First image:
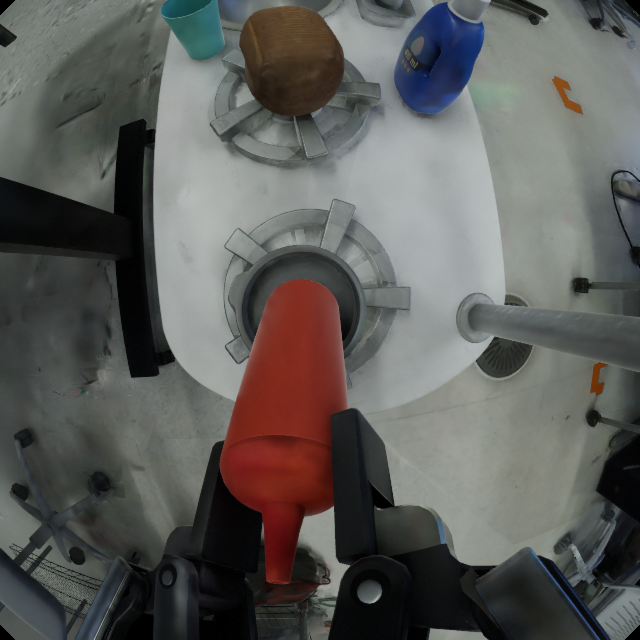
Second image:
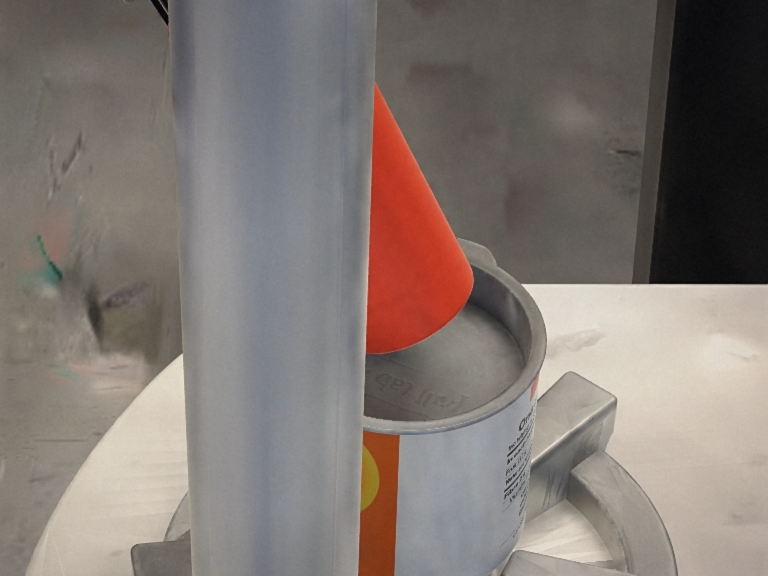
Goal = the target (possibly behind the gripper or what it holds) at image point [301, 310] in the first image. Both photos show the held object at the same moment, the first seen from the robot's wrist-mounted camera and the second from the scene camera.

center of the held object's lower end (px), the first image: (302,311)
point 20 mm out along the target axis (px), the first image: (301,314)
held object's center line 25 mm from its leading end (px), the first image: (298,342)
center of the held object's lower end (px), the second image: (407,307)
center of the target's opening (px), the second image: (405,333)
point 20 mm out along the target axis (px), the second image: (406,266)
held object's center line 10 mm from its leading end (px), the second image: (389,274)
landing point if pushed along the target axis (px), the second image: (406,334)
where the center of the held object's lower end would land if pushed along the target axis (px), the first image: (302,310)

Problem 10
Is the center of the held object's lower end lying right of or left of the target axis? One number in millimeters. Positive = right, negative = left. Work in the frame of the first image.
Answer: 1

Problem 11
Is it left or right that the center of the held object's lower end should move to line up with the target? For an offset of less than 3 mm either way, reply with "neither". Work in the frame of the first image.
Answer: neither

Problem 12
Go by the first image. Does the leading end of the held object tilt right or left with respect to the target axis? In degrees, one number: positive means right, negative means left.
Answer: 3

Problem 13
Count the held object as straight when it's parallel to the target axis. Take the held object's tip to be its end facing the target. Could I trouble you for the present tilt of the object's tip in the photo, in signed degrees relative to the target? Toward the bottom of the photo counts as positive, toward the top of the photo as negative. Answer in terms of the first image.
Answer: -26°

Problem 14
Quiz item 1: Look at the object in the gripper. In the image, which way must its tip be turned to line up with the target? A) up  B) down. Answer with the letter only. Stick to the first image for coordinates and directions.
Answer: B

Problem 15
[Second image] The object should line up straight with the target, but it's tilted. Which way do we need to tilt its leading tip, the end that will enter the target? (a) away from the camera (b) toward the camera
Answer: a

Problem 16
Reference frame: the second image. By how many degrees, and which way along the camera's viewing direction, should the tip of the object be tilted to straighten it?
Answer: 5° away from the camera
